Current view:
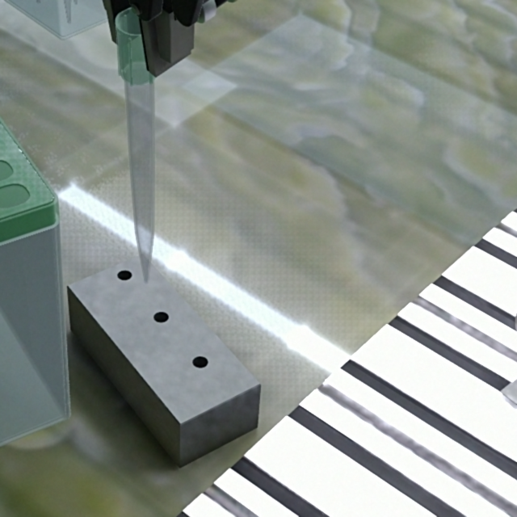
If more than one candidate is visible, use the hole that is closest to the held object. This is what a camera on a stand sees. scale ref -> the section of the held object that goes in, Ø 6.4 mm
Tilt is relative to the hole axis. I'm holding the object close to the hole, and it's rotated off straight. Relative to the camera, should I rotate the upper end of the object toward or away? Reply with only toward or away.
away
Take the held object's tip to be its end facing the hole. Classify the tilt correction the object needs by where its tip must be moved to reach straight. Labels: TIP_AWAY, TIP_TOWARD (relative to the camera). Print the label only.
TIP_TOWARD
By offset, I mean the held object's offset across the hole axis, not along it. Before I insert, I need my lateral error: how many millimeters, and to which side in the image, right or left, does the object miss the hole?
6.4 mm, left
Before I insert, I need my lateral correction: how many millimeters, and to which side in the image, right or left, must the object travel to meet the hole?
6.4 mm, right
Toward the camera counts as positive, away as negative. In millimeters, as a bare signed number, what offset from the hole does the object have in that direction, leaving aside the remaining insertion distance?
3.3
